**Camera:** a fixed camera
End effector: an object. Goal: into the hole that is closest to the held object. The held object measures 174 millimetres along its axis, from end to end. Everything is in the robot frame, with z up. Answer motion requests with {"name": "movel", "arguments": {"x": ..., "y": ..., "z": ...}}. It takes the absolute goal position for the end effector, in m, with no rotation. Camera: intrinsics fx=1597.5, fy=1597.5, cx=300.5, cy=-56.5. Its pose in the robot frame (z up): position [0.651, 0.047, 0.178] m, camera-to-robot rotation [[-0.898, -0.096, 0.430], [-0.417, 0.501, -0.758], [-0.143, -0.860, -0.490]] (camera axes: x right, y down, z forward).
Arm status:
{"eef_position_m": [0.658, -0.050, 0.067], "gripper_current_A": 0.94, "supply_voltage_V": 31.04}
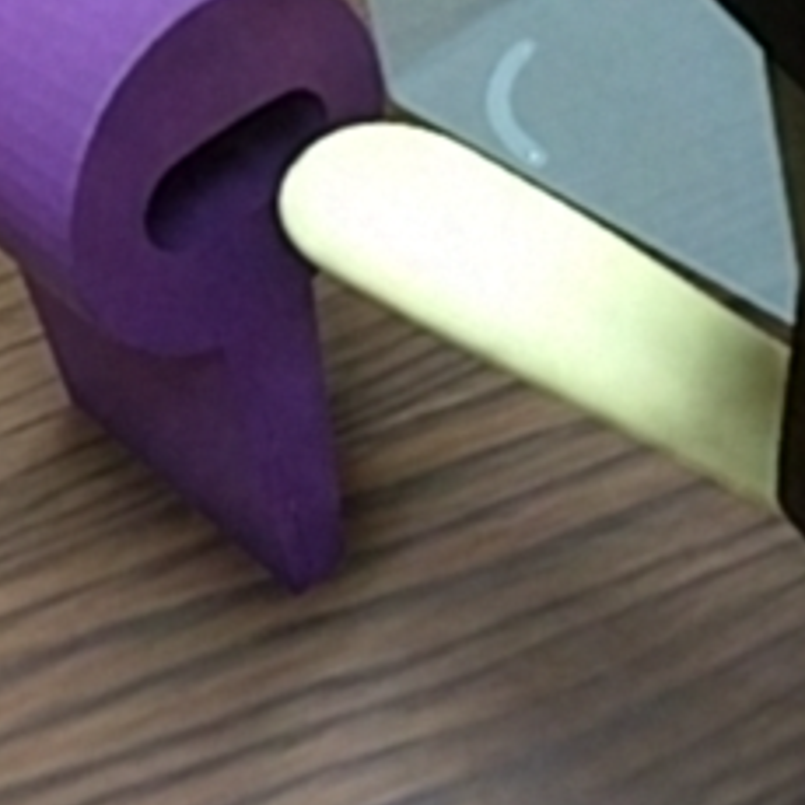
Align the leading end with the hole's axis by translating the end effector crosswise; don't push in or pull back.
{"name": "movel", "arguments": {"x": 0.661, "y": -0.042, "z": 0.070}}
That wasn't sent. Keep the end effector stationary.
{"name": "movel", "arguments": {"x": 0.658, "y": -0.050, "z": 0.067}}
